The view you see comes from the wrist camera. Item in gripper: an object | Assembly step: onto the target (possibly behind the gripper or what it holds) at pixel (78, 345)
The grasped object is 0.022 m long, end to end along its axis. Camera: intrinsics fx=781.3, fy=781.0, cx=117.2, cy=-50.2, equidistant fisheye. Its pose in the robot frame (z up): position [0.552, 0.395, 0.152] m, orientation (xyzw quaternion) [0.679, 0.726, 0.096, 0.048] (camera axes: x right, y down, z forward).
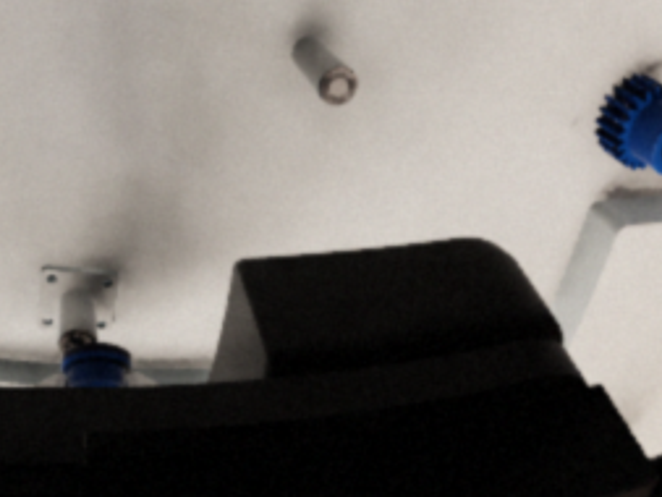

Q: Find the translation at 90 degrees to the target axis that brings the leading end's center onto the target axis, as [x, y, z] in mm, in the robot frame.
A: [0.1, -3.7, 0.0]

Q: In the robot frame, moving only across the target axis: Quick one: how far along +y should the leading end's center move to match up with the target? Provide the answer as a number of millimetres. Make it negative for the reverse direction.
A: -3.7

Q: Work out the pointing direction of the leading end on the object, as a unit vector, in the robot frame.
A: [-0.39, 0.00, -0.92]

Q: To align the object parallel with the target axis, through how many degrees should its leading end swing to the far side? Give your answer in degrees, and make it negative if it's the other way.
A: 23

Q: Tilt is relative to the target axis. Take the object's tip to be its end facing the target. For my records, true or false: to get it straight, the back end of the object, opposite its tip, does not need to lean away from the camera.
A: True

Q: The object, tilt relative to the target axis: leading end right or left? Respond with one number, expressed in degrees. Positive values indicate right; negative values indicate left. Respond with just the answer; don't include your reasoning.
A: 2

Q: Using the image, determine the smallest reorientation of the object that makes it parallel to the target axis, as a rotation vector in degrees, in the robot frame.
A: [0, -23, 0]
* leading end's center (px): [96, 356]
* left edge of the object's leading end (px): [61, 356]
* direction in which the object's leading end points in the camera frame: [-0.03, -0.57, 0.82]
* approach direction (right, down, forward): [-0.06, -0.20, 0.98]
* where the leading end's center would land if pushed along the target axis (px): [95, 345]
